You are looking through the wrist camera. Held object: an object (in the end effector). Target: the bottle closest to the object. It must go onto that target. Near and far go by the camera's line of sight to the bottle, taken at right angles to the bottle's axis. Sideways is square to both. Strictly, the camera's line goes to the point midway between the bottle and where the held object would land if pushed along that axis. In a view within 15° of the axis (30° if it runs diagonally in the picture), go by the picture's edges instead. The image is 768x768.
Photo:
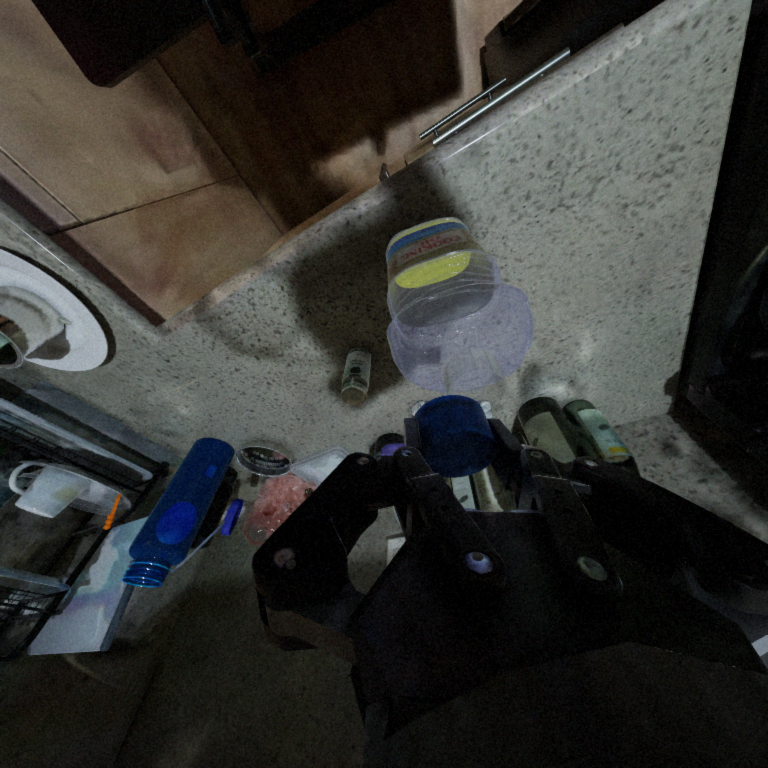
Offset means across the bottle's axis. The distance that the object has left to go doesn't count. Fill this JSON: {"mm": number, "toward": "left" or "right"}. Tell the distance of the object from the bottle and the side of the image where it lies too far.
{"mm": 20.7, "toward": "left"}
